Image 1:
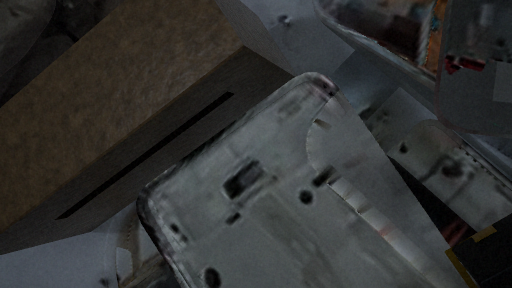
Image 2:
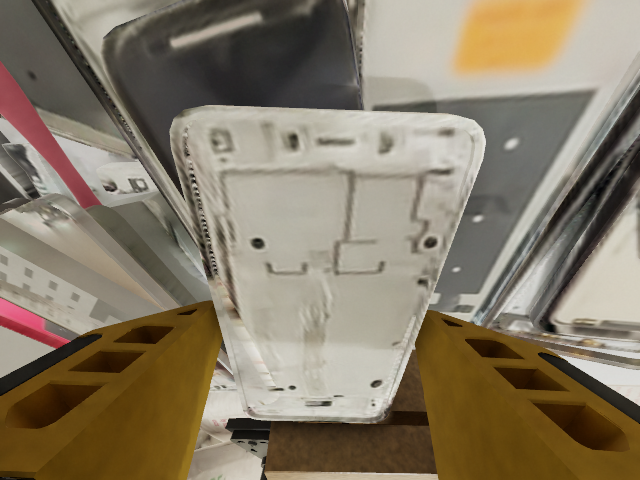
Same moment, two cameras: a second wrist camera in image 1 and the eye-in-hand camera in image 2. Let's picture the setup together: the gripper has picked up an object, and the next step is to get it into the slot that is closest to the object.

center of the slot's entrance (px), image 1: (140, 159)
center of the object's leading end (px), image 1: (219, 133)
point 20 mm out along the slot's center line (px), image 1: (171, 213)
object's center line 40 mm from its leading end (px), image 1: (295, 248)
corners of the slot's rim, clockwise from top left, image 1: (53, 220), (227, 91), (235, 93), (67, 217)
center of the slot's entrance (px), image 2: (364, 417)
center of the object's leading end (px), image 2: (315, 416)
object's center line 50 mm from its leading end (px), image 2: (317, 359)
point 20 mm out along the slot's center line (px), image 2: (370, 403)
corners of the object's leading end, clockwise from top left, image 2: (255, 409), (375, 412), (377, 423), (253, 420)
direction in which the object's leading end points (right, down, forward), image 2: [-0.03, 0.85, 0.53]
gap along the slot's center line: 8.7 mm
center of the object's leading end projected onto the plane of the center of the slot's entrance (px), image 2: (315, 422)
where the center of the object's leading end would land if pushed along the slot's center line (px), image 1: (204, 109)

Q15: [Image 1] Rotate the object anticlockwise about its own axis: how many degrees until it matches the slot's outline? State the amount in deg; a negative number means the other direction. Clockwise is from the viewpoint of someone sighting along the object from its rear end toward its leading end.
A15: 0

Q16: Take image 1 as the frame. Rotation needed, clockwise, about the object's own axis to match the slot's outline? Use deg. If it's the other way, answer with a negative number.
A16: 0

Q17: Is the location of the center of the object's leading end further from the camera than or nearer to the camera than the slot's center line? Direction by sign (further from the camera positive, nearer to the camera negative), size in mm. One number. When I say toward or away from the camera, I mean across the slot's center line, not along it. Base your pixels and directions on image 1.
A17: -13.3

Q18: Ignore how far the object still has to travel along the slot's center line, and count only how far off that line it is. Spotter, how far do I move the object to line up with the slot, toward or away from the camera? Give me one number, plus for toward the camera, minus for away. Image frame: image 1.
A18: -13.3 mm

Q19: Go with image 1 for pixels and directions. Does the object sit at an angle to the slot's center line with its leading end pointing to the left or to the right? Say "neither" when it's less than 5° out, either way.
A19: neither

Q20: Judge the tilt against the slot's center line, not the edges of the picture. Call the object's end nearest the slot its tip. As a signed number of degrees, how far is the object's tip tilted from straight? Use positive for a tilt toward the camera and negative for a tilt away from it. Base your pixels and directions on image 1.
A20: +5°

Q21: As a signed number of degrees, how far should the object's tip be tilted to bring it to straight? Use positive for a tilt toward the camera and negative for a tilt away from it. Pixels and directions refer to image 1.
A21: -5°

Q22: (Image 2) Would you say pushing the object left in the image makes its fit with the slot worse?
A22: Yes

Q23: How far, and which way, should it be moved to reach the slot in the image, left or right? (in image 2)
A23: 25.4 mm right
